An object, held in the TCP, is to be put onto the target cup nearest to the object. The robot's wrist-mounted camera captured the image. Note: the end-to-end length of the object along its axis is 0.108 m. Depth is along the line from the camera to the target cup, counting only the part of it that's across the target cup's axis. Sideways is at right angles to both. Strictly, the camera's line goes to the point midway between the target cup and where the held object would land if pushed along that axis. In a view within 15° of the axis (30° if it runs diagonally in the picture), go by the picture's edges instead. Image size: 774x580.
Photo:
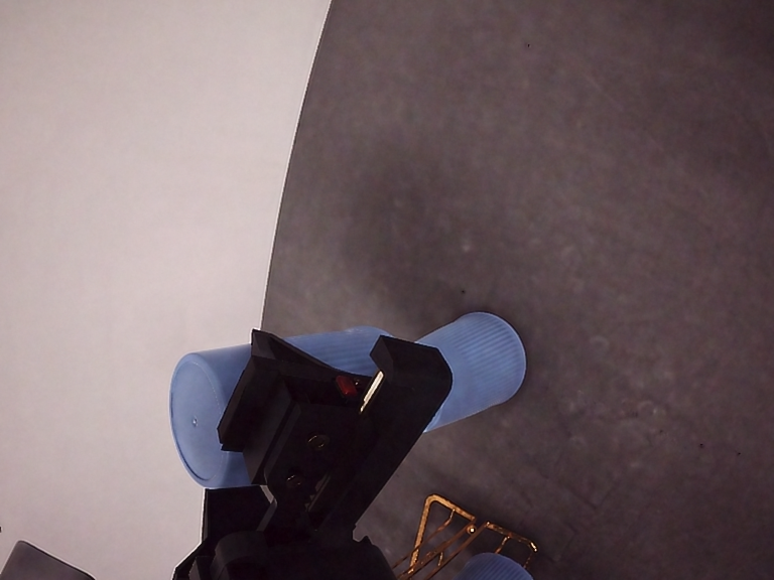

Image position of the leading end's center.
[364, 397]

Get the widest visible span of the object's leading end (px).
141 px

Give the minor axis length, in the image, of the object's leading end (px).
108 px

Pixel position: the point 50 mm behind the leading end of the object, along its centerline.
[299, 408]

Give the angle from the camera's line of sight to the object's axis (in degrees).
41 degrees

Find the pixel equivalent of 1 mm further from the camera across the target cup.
1.1

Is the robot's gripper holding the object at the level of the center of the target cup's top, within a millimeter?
no

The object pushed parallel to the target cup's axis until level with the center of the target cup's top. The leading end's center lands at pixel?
[404, 381]

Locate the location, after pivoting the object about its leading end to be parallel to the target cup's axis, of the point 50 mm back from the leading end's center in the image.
[296, 421]

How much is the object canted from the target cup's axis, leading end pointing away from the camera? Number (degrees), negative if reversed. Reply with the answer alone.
7

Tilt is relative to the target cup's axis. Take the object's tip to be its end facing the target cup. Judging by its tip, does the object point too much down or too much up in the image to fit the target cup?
down

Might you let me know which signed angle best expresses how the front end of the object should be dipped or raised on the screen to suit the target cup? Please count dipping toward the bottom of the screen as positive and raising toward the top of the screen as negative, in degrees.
-7°
